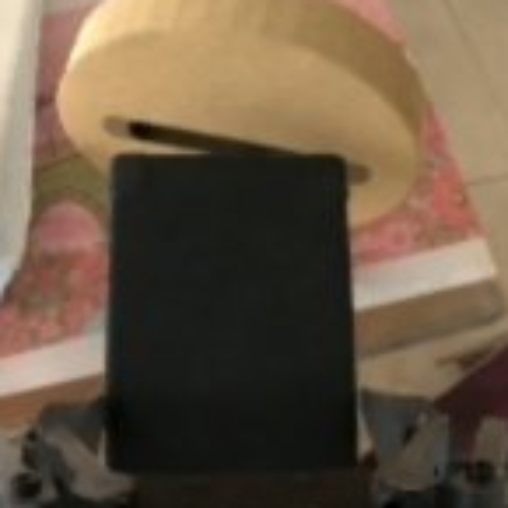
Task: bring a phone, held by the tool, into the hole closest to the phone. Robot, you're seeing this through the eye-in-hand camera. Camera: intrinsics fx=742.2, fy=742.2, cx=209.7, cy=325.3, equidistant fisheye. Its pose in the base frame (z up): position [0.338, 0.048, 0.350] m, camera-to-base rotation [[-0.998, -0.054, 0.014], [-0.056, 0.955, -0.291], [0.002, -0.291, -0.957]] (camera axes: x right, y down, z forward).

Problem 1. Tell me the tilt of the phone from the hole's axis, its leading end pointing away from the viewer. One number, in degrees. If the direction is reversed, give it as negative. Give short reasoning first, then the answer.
If it were straight, the phone would be seen about 60° from end-on
It's seen about 64° from end-on
Its back end leans 64 - 60 = 4° away from the viewer, so its leading end points toward the viewer
So: -4
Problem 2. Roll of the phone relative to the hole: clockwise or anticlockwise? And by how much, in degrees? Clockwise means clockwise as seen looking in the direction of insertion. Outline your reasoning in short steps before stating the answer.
Across its leading end, its midline runs from (113, 154) to (341, 155)
Matched to the hole, that would run from (114, 155) to (342, 155)
So it's rolled about 1° clockwise
So: 1° clockwise
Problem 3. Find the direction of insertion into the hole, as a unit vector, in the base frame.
[-0.16, -0.99, 0.00]
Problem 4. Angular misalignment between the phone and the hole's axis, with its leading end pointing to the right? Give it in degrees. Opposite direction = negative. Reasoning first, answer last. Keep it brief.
Leading end at (228, 153)
50 mm back along its center line: (230, 295)
If it were straight, that would be at (195, 288)
The difference has a component of 35.7 px to the right
At about 3.15 px/mm, that's 35.7 / 3.15 = 11.3 mm
Its back end leans asin(11.3 / 50) = 13° that way, so its leading end points to the left
So: -13
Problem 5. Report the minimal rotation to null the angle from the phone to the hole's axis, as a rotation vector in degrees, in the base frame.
[4, -1, -13]
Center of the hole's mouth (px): (235, 149)
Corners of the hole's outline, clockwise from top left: (126, 120), (346, 163), (341, 179), (129, 137)
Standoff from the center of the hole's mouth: 15.3 mm
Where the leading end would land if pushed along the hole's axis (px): (237, 117)
